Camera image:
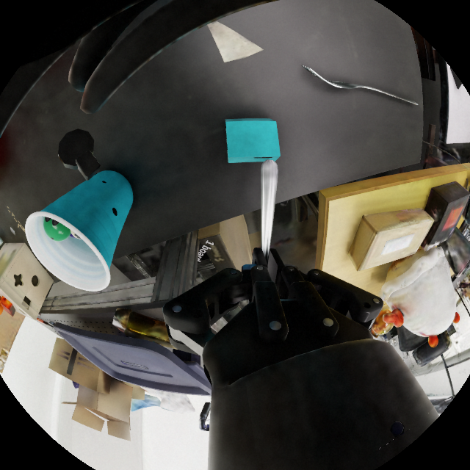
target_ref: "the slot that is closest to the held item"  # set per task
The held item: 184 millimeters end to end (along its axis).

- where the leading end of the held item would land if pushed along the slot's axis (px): [269, 157]
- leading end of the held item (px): [269, 160]
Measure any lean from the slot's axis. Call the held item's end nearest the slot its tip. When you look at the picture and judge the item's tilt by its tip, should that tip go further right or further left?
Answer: The tip should go further left.
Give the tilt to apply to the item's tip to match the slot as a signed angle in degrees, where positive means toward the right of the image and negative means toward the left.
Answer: -5.9°
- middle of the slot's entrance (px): [262, 157]
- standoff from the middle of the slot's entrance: 3 mm
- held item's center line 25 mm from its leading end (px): [269, 187]
